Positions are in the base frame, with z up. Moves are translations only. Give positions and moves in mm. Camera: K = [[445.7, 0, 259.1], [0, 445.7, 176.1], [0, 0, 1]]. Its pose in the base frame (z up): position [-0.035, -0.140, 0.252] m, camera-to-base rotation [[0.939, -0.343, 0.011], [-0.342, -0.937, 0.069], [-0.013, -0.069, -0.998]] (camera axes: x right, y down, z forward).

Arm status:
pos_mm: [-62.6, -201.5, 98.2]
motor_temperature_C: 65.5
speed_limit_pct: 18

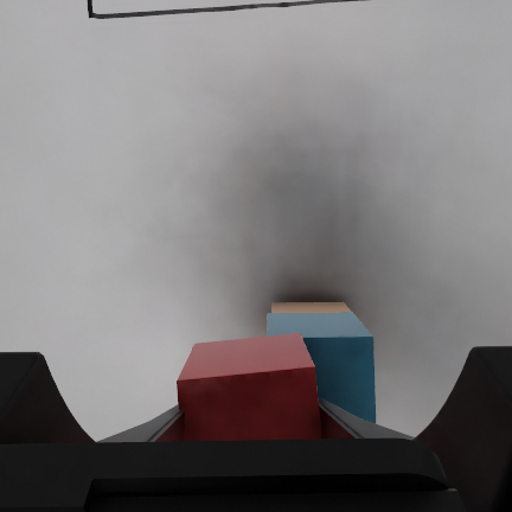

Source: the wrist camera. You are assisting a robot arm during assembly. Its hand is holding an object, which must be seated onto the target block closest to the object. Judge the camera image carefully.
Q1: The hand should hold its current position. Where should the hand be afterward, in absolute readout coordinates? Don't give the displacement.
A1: [-62.6, -201.5, 98.2]
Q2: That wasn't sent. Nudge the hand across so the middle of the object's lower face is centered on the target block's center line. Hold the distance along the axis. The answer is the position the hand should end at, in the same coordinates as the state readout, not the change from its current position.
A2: [-38.4, -210.5, 98.2]
